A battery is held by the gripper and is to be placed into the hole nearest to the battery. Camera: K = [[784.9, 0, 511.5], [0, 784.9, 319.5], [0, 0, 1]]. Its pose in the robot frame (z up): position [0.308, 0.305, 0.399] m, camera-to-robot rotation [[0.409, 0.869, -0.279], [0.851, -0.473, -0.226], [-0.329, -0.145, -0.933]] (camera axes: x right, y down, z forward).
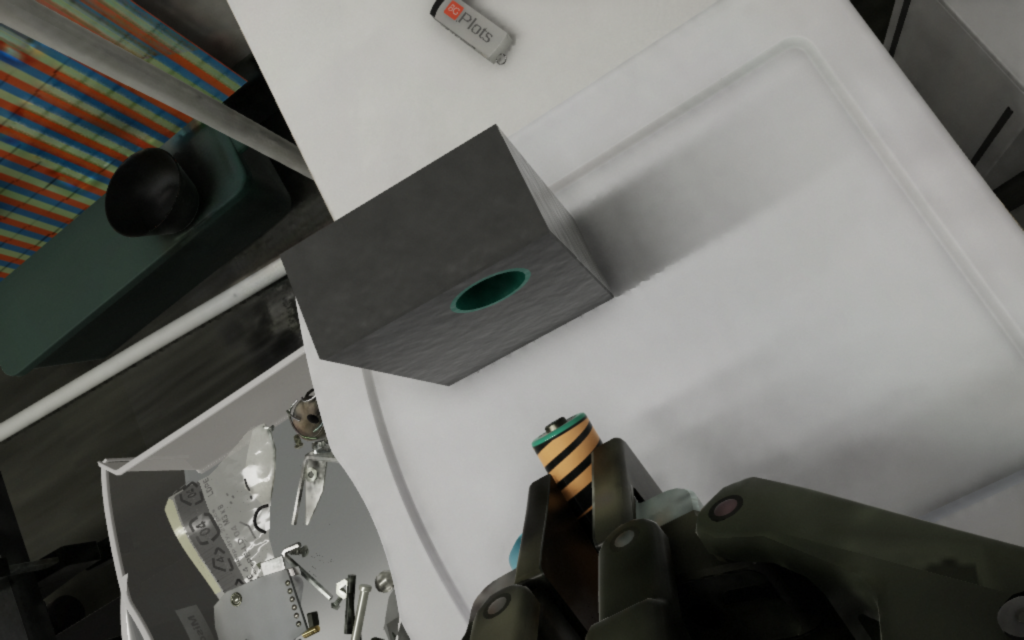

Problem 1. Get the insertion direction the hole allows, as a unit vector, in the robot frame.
[-1.00, 0.00, 0.00]
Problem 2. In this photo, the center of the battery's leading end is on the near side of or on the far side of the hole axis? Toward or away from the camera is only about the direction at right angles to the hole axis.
far side
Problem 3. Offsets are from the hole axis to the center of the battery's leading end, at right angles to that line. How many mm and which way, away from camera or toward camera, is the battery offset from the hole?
4.7 mm away from the camera.
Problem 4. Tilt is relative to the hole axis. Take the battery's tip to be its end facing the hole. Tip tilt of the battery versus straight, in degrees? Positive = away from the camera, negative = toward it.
-11.7°
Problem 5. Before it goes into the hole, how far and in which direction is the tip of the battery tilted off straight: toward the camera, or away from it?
11.7° toward the camera
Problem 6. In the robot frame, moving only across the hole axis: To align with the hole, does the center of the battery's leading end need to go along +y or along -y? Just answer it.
+y
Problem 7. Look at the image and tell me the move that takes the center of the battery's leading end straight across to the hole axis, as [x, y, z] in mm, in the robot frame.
[0.0, 0.7, 4.6]
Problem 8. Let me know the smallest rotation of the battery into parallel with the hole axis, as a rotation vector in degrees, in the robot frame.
[0, -13, -3]
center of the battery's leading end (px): (553, 421)
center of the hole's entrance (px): (490, 291)
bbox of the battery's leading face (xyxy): [528, 406, 579, 437]
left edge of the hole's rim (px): (456, 307)
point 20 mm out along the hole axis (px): (526, 367)
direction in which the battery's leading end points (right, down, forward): [-0.51, -0.86, 0.08]
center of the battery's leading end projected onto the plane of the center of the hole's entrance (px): (495, 296)
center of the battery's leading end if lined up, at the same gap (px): (551, 419)
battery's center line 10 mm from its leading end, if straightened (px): (573, 462)
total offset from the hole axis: 0.47 cm
